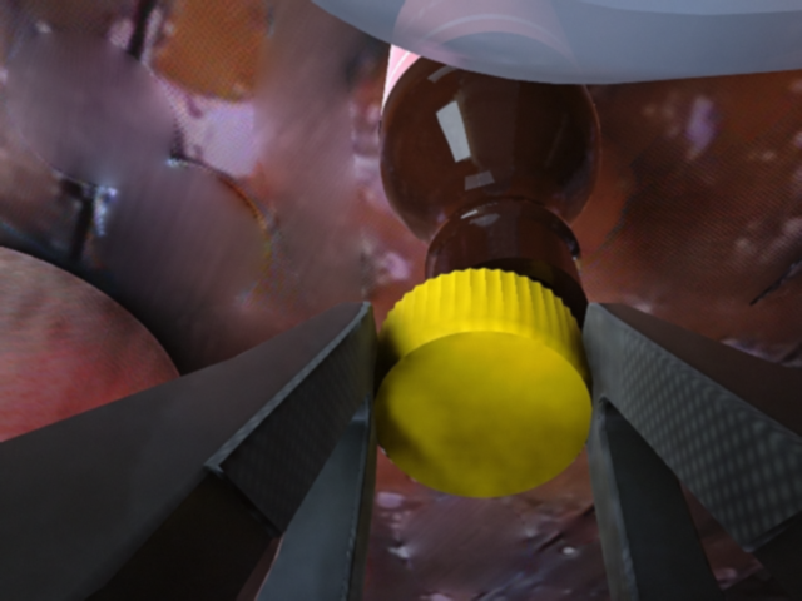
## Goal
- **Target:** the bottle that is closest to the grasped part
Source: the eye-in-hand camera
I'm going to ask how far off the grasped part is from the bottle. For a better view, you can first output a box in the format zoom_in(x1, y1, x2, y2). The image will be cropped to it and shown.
zoom_in(320, 120, 750, 550)
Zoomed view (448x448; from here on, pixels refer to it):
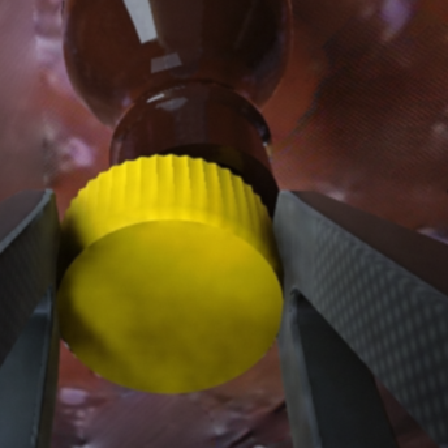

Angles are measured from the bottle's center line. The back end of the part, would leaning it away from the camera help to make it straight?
Yes

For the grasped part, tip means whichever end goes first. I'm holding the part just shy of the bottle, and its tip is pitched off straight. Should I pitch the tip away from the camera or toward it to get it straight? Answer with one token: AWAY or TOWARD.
TOWARD
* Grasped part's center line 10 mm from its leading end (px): (167, 293)
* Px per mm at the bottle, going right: 6.6
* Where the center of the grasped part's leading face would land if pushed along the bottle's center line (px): (162, 210)
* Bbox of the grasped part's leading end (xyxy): [57, 154, 273, 330]
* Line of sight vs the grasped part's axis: 36 degrees
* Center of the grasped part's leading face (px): (164, 249)
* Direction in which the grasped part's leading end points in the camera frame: [0.07, -0.52, 0.85]
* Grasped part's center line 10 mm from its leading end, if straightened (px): (168, 301)
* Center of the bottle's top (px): (196, 210)
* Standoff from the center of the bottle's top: 8.5 mm

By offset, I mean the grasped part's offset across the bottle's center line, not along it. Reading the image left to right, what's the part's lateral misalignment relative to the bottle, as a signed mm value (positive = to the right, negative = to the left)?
-5.2 mm
